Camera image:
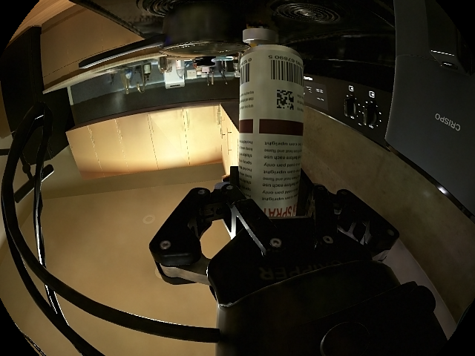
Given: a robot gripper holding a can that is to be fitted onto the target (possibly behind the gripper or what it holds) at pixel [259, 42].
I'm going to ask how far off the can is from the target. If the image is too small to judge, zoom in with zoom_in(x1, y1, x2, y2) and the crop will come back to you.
zoom_in(190, 10, 360, 180)
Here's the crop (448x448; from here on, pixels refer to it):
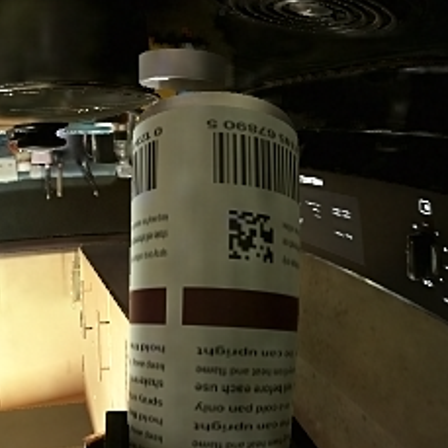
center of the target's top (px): (182, 85)
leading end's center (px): (215, 123)
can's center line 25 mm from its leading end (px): (215, 192)
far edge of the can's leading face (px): (213, 149)
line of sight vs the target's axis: 81°
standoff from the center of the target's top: 11.2 mm
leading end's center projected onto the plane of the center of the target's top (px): (215, 92)
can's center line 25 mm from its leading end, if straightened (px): (212, 195)
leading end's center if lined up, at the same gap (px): (181, 119)
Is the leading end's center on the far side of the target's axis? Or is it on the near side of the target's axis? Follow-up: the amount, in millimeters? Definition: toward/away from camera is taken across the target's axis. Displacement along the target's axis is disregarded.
Unclear from this view: probably between 0.0 mm and 17.0 mm to the far side. I'd look again from closer, or from another side.
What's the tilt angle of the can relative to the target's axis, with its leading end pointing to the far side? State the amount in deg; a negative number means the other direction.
20
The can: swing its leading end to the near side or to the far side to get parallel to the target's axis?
near side
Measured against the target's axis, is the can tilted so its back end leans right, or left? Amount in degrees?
2° right
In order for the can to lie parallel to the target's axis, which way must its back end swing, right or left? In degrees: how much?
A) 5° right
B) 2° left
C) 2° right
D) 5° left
B
